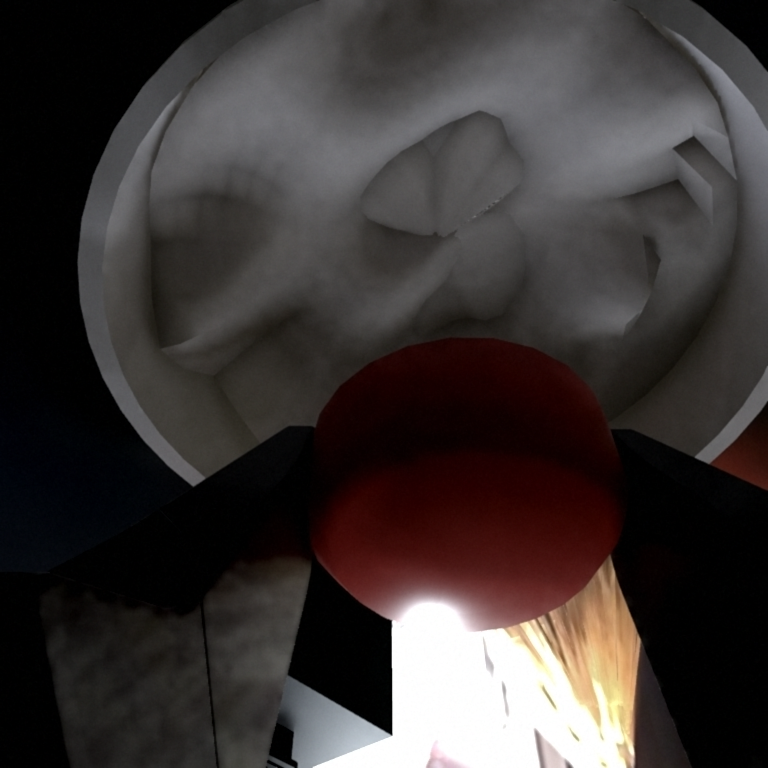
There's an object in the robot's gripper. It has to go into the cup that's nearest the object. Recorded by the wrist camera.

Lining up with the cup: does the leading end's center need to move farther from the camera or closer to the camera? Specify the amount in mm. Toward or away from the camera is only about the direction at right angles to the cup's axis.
Closer, 5.5 mm
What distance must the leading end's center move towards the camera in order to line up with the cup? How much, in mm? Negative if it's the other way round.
5.5
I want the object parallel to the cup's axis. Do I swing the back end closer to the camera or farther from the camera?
Farther
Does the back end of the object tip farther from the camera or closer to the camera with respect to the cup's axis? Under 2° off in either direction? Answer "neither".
neither
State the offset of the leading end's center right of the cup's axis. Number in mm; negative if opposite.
0.3
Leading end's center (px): (458, 458)
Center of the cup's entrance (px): (444, 341)
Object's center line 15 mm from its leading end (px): (467, 540)
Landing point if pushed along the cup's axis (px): (449, 368)
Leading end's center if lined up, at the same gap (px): (453, 430)
